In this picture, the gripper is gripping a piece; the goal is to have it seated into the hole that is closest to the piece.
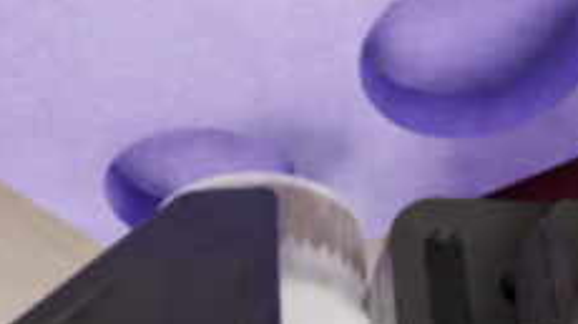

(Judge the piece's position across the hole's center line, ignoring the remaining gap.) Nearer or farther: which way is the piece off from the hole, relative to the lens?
Nearer
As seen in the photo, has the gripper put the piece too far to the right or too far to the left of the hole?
It has put it too far to the right.
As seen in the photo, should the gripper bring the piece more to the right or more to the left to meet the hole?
It should bring it more to the left.
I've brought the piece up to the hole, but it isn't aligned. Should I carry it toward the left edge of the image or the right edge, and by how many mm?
The left edge, 8 mm
